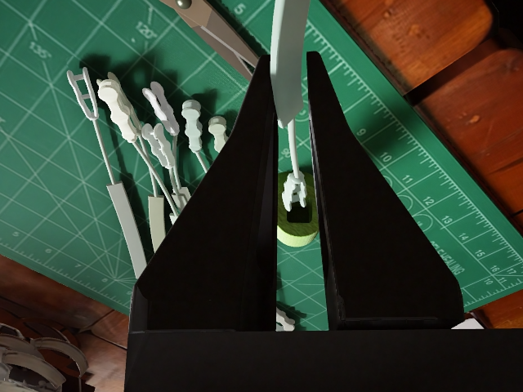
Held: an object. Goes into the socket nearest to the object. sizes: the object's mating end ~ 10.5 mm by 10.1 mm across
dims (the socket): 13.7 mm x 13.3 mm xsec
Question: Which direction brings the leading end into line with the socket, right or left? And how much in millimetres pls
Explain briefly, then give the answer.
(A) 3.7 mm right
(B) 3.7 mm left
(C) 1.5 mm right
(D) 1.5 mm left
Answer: Leading end at x=293, y=202, socket at x=299, y=209
Gap along the axis ≈ 9.9 mm
Pushed straight in, it lands at x=292, y=206
Its miss has a component of 7.1 px left
Scale that way ≈ 1.92 px/mm
Offset = 7.1 / 1.92 = 3.7 mm
Final answer: A
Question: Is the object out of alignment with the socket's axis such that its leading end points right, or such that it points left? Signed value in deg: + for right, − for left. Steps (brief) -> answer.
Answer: Leading end at x=293, y=202
50 mm back along its center line: x=305, y=157
If it were straight, that would be at x=299, y=173
The difference has a component of 6.2 px right
At about 2.51 px/mm, that's 6.2 / 2.51 = 2.5 mm
Its back end leans asin(2.5 / 50) = 3° that way, so its leading end points left
Final answer: -3
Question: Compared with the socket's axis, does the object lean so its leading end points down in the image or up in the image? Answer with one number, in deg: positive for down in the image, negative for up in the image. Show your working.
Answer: Leading end at x=293, y=202
50 mm back along its center line: x=305, y=157
If it were straight, that would be at x=299, y=173
The difference has a component of 16.4 px up in the image
At about 2.39 px/mm, that's 16.4 / 2.39 = 6.9 mm
Its back end leans asin(6.9 / 50) = 8° that way, so its leading end points down in the image
Final answer: 8
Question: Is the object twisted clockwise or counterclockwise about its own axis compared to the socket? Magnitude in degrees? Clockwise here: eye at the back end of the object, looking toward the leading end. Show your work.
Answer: Across its leading end, its midline runs from x=283, y=204 to x=302, y=199
Matched to the socket, that would run from x=283, y=201 to x=303, y=202
So it's rolled about 17° counterclockwise
Final answer: Counterclockwise, 17 degrees
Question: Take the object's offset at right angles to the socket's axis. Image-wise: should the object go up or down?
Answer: Down
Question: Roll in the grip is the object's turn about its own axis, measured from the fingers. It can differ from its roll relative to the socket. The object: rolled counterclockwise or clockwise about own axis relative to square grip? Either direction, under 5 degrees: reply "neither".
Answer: Counterclockwise
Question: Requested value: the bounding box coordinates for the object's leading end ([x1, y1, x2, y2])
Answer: [282, 194, 303, 211]
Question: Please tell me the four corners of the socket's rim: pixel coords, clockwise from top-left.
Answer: x=287, y=196, x=312, y=197, x=312, y=223, x=286, y=222
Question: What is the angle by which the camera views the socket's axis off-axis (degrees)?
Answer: 13 degrees
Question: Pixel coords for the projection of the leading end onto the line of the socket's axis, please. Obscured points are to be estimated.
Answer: x=300, y=205
